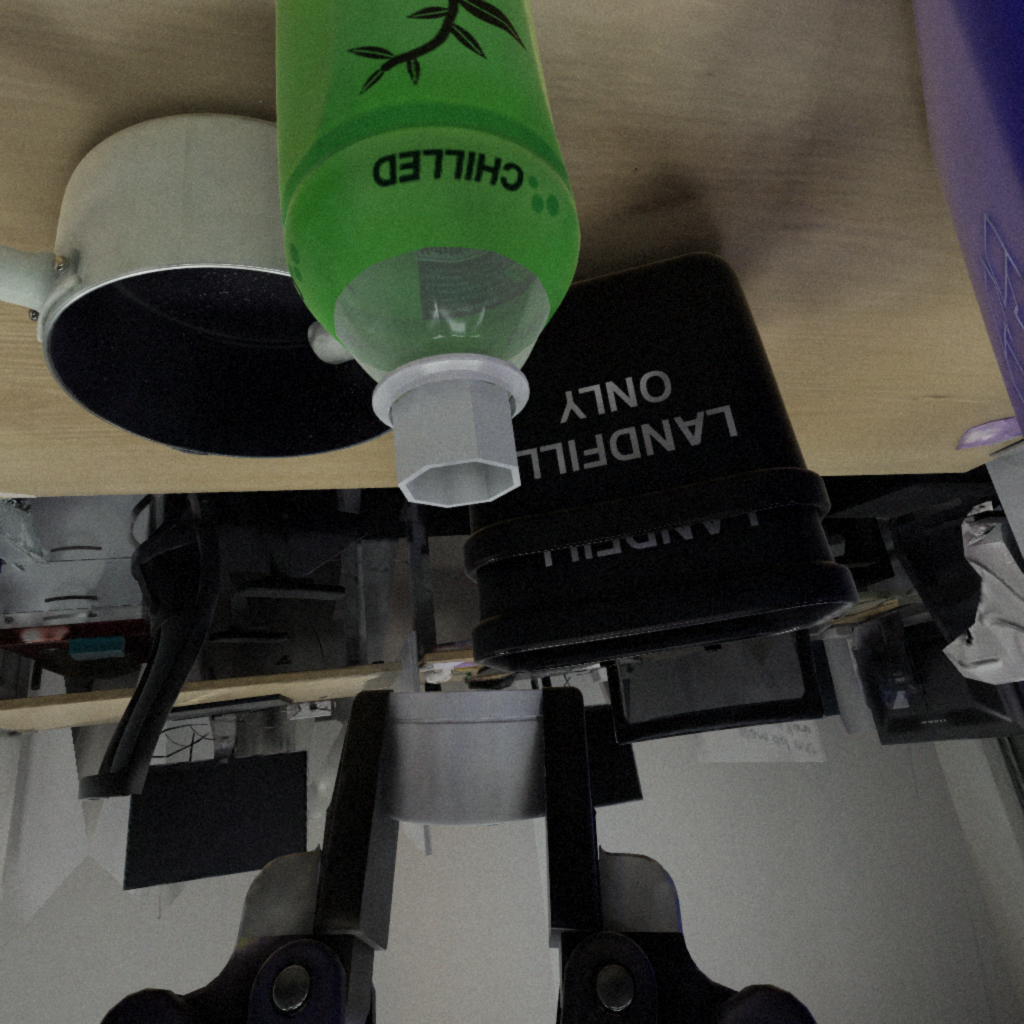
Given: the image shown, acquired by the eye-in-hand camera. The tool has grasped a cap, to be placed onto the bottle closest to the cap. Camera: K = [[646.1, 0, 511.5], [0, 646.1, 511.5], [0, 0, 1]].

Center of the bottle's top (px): (460, 485)
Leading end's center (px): (469, 690)
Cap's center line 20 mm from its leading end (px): (469, 806)
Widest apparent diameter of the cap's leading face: 160 px
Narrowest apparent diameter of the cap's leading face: 2 px
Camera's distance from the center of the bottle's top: 12.7 cm
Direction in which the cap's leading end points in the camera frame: [-0.02, -0.96, 0.27]
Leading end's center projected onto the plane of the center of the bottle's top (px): (449, 499)
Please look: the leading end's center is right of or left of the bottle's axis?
Left
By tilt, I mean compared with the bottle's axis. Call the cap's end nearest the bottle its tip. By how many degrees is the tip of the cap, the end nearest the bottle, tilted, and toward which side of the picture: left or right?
6° to the right
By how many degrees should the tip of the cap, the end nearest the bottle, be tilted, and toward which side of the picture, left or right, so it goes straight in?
6° to the left
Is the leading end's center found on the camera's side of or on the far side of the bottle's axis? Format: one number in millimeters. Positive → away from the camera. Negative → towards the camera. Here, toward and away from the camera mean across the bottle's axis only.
+7.1
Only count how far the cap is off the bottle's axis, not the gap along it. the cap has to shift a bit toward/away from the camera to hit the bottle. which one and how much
toward, 7.1 mm
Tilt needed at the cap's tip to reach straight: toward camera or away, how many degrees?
Away, 4°
